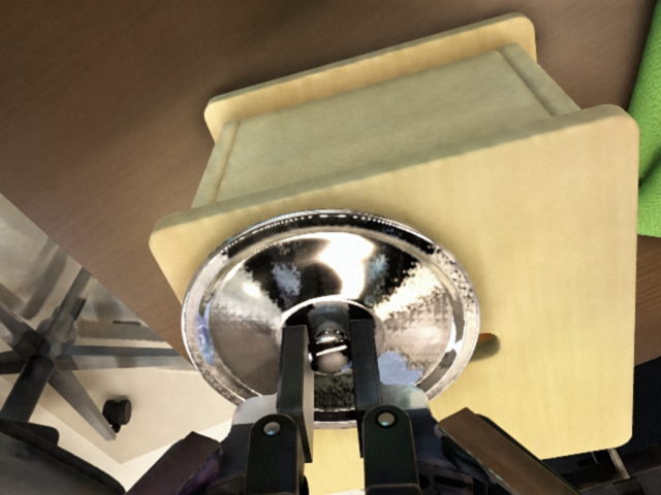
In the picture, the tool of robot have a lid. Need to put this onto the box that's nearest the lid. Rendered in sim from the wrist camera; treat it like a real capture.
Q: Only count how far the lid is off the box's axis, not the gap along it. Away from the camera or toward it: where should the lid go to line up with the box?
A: Away from it

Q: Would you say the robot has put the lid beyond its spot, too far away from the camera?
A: No

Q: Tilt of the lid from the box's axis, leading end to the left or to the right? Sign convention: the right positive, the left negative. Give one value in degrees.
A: 0

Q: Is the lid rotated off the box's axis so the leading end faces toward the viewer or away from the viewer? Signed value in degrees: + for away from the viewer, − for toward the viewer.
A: -1

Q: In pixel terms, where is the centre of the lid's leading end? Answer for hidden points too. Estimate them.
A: (330, 331)

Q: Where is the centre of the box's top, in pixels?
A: (422, 355)

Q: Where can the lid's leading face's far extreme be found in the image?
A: (345, 423)

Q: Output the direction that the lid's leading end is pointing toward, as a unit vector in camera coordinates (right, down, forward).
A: [-0.01, -0.58, 0.81]

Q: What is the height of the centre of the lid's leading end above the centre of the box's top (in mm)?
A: 7.5

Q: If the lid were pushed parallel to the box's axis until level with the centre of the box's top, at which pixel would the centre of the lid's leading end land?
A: (330, 316)
